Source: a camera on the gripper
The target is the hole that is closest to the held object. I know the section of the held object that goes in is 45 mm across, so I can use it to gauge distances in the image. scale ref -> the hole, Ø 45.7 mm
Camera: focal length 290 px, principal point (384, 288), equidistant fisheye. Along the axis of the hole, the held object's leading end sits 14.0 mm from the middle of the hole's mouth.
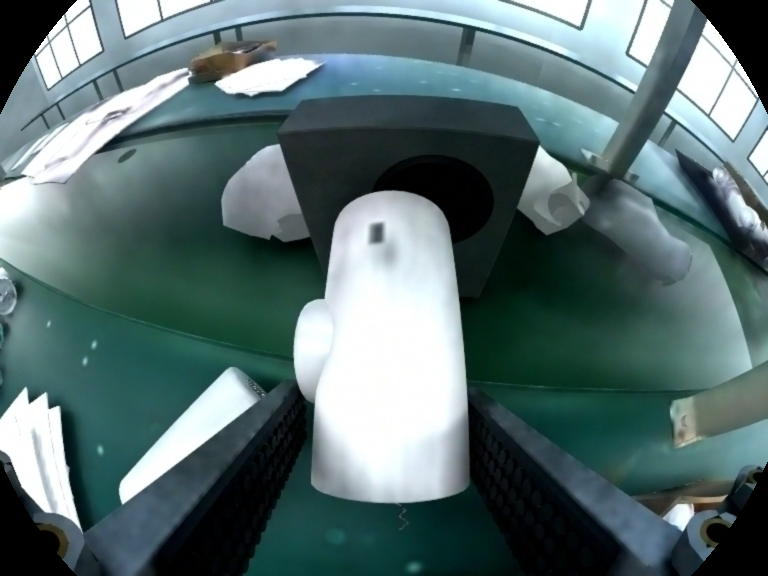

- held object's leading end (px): (391, 228)
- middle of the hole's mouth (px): (432, 206)
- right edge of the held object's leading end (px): (445, 228)
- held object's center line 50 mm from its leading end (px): (391, 352)
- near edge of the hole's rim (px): (436, 162)
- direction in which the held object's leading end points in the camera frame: [0.01, -0.88, 0.48]
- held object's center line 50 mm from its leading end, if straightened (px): (378, 349)
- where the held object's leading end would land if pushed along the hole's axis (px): (394, 205)
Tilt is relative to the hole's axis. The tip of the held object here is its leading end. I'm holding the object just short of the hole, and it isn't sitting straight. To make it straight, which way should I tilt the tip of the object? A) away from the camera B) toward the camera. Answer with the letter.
A
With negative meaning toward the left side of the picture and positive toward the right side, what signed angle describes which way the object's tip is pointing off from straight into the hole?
-4°
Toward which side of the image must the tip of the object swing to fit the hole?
Right
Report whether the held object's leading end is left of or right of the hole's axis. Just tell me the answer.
left
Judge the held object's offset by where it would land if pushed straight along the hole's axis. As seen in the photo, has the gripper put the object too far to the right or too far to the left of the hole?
It has put it too far to the left.
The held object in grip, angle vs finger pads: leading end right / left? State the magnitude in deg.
left, 1°
